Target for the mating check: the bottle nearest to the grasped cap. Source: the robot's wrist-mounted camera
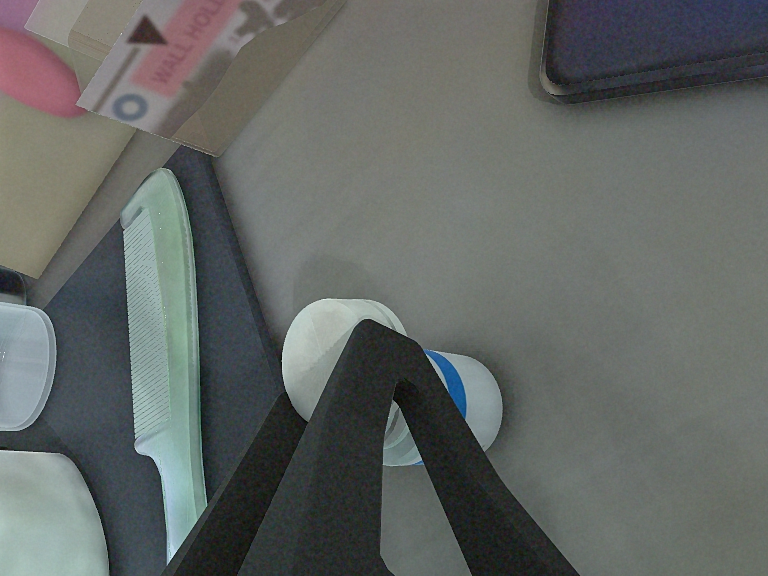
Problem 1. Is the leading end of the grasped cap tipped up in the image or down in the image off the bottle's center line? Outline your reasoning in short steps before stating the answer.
Leading end at x=362, y=362
10 mm back along its center line: x=330, y=363
If it were straight, that would be at x=330, y=358
The difference has a component of 5.0 px down in the image
At about 4.83 px/mm, that's 5.0 / 4.83 = 1.0 mm
Its back end leans asin(1.0 / 10) = 6° that way, so its leading end points up in the image
Answer: up
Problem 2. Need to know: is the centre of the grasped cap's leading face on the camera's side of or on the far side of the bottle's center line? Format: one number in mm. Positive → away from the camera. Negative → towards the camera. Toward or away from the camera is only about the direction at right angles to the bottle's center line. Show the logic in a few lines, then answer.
Leading end at x=362, y=362, bottle at x=364, y=403
Gap along the axis ≈ 9.2 mm
Pushed straight on, it lands at x=389, y=365
Its miss has a component of 21.6 px towards the camera
Scale that way ≈ 3.27 px/mm
Offset = 21.6 / 3.27 = 6.6 mm
Answer: -6.6
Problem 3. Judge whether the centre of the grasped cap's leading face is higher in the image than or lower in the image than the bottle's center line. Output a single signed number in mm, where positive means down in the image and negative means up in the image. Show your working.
Leading end at x=362, y=362, bottle at x=364, y=403
Gap along the axis ≈ 9.2 mm
Pushed straight on, it lands at x=389, y=365
Its miss has a component of 39.9 px up in the image
Scale that way ≈ 4.38 px/mm
Offset = 39.9 / 4.38 = 9.1 mm
Answer: -9.1
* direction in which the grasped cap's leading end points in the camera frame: [0.65, 0.06, 0.76]
